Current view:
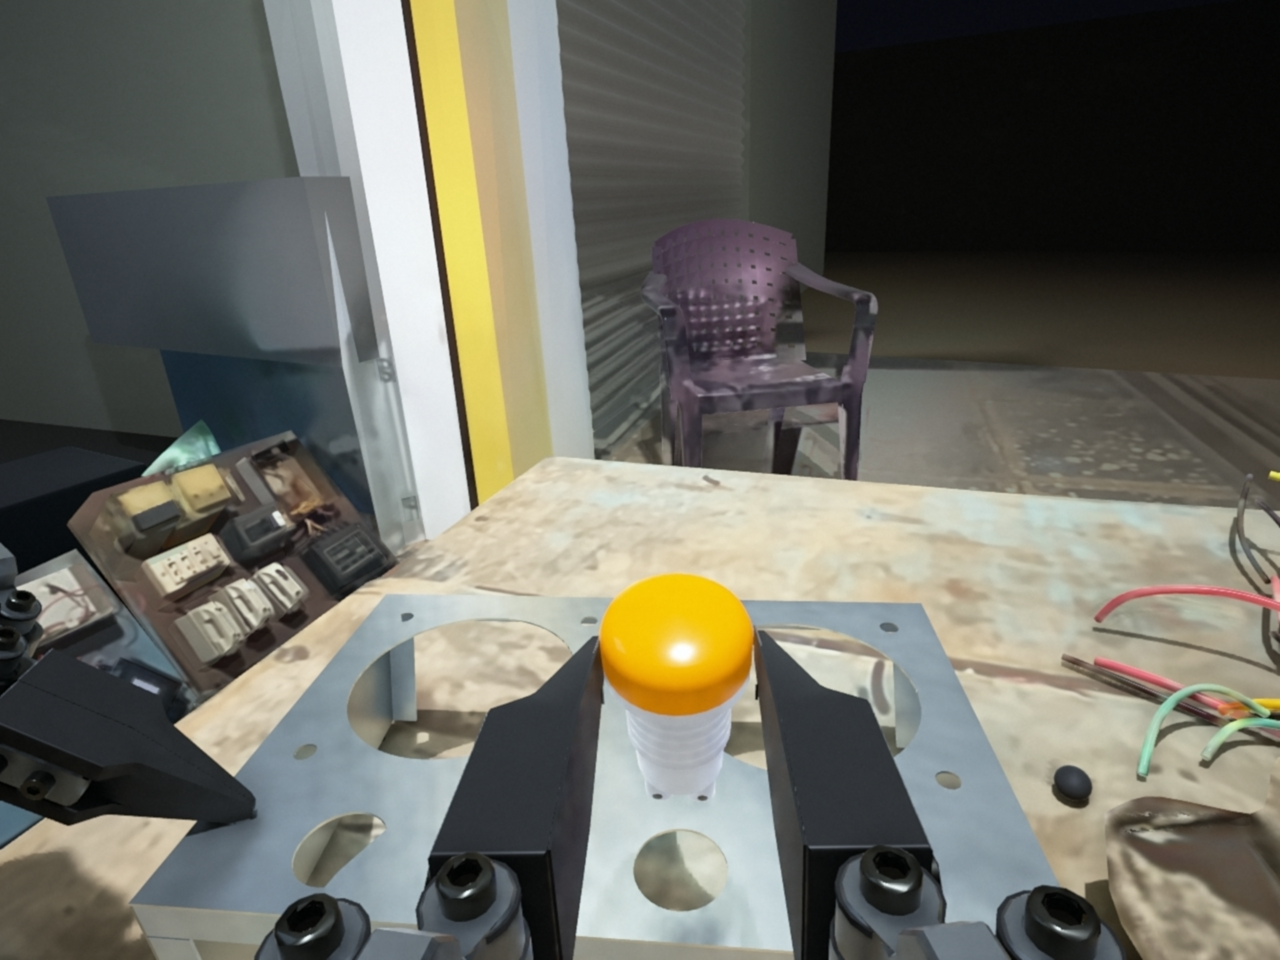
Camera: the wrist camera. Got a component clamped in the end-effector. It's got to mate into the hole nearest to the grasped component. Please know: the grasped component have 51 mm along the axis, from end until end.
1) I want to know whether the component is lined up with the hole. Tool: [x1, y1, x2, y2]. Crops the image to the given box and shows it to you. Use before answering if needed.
[450, 400, 1010, 960]
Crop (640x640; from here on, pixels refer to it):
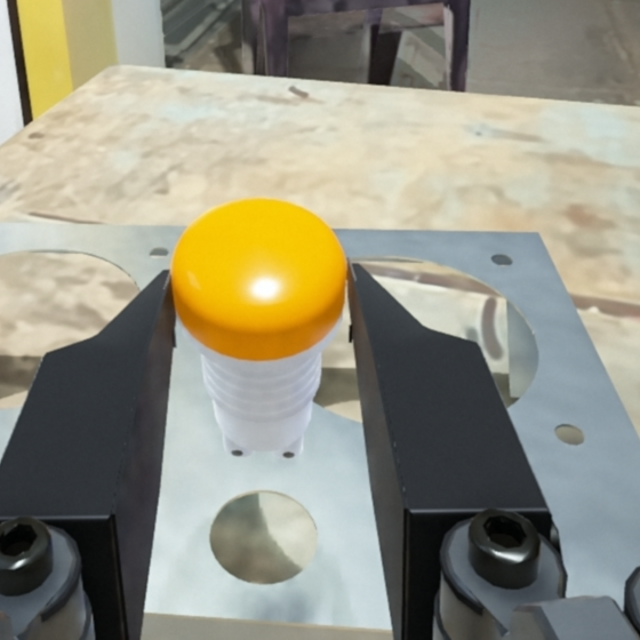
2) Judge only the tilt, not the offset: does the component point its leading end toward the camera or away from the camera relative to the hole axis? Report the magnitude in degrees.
Away, 14°
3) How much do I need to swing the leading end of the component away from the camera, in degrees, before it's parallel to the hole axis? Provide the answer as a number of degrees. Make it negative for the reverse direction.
-14
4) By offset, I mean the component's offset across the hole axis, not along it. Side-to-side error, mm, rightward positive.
1 mm
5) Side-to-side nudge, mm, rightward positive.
-1 mm
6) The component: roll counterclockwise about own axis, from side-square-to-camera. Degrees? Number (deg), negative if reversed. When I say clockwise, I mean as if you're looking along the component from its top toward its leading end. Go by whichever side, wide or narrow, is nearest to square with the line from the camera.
-3
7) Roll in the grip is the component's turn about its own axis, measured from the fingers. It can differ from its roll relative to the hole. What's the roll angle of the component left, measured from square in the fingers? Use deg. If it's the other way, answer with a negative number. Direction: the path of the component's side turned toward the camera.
3
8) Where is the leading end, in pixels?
[263, 433]
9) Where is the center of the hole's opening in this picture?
[263, 534]
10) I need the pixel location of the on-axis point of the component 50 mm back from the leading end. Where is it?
[257, 247]
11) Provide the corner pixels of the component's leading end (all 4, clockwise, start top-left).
[228, 404], [300, 407], [301, 463], [225, 460]
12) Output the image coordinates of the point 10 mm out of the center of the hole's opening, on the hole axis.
[262, 497]
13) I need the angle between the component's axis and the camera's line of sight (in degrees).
31°
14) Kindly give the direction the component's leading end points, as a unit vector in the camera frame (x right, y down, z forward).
[0.05, 0.81, 0.58]
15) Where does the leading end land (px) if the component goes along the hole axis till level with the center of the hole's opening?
[266, 533]
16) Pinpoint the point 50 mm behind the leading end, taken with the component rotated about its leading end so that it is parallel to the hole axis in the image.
[257, 198]
